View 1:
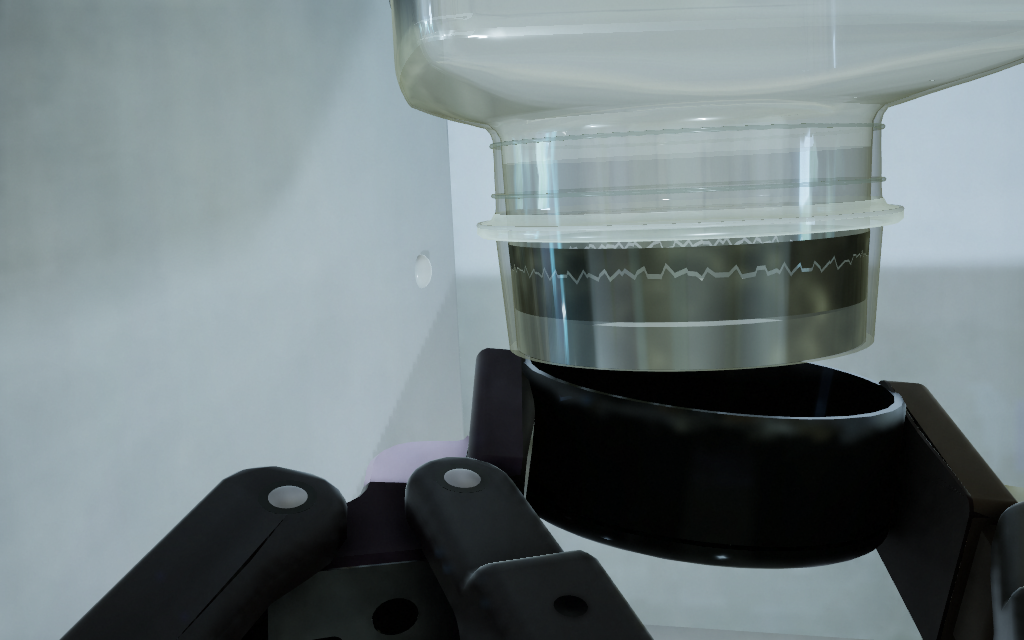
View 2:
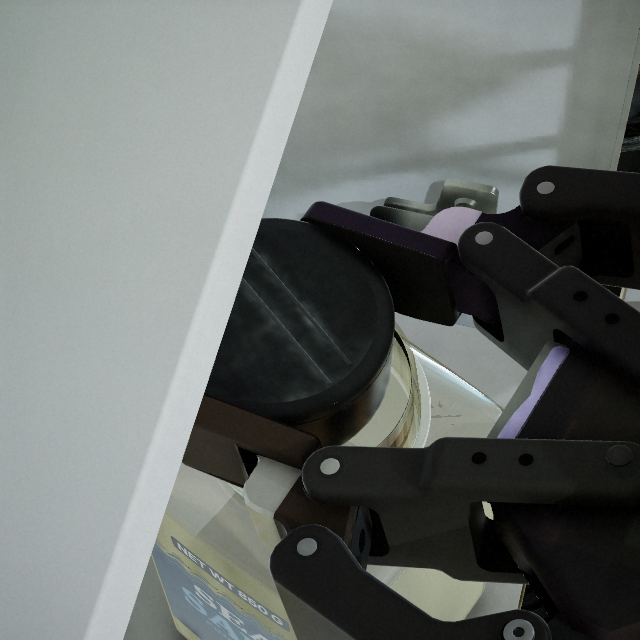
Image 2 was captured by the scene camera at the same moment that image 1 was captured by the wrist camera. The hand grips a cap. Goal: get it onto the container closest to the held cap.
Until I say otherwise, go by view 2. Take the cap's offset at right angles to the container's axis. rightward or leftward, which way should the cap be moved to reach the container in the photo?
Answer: rightward

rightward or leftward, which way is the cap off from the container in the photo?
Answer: leftward

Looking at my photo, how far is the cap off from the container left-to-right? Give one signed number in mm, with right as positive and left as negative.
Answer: -9.0 mm

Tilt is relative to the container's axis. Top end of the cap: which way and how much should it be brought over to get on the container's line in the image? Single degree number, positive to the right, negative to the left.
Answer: -4°

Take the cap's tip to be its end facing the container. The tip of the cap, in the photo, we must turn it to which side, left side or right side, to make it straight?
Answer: right

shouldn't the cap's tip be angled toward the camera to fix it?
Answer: no

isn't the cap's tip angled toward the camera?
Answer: yes

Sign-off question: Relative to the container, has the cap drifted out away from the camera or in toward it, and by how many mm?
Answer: Out away from the camera, 1.7 mm

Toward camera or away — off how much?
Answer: 1.7 mm away from the camera.

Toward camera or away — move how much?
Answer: 1.7 mm toward the camera.
